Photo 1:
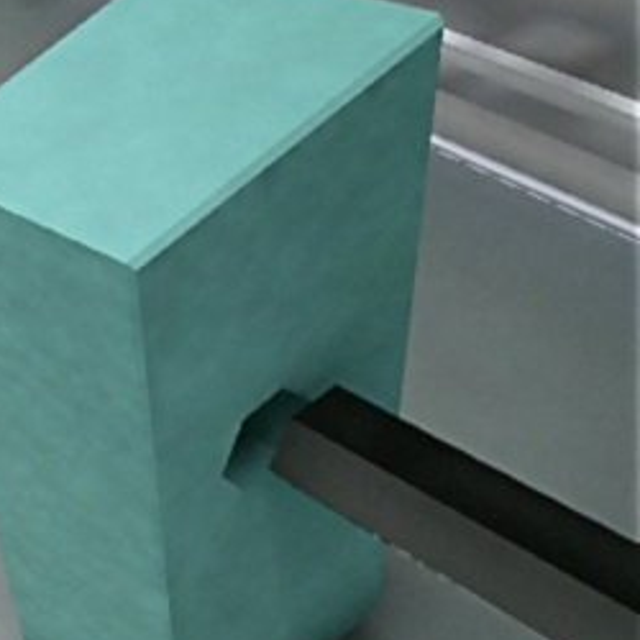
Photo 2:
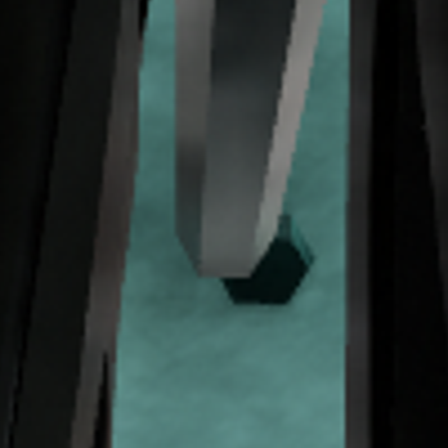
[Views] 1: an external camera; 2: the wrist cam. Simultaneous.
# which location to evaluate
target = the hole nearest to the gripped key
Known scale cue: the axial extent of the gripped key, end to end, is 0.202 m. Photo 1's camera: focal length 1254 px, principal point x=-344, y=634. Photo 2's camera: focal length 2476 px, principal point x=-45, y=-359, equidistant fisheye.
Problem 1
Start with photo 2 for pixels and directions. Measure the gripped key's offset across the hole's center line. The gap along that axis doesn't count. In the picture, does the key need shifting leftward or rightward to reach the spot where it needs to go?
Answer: It needs shifting rightward.
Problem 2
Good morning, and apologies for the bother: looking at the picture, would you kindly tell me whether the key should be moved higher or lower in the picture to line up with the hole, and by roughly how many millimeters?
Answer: Lower, by 2.0 mm
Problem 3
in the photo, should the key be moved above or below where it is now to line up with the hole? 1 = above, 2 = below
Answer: 2
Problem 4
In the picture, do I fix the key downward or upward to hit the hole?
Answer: Fix it downward in the picture.
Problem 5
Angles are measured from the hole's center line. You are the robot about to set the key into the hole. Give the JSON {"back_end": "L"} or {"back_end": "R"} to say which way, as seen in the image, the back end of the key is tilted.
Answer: {"back_end": "R"}
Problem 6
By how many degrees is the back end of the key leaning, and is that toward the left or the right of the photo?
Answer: 3°, toward the right.
